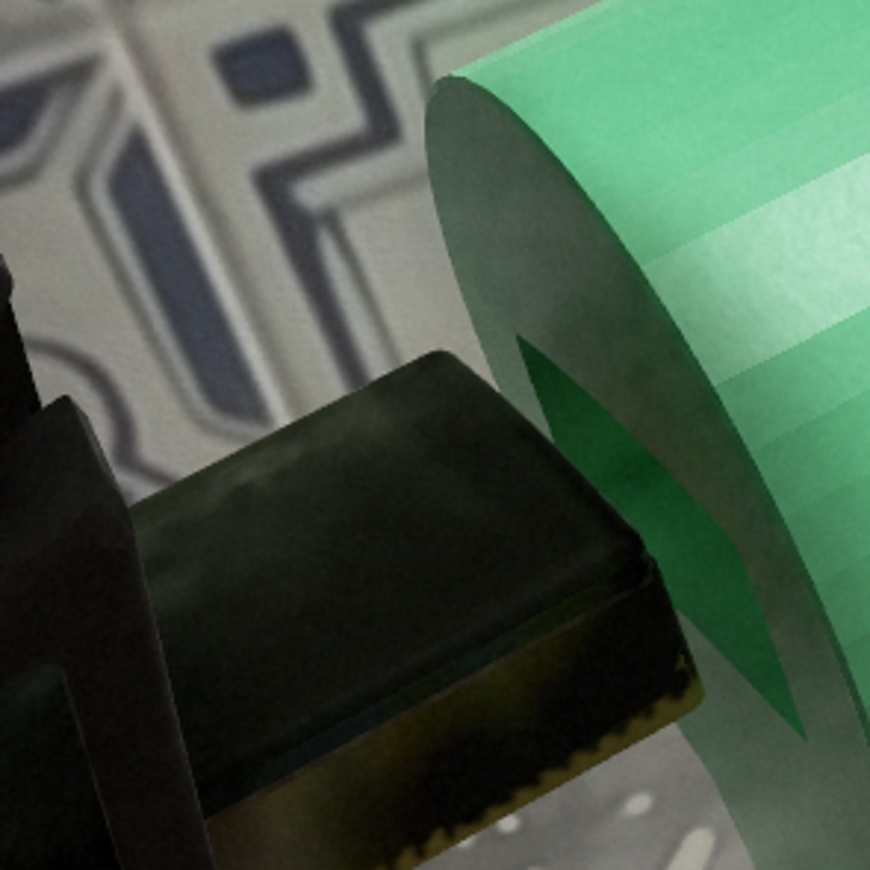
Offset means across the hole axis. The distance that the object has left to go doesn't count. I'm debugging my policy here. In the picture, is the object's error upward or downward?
Upward

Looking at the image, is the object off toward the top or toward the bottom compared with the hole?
It's off toward the top of the image.
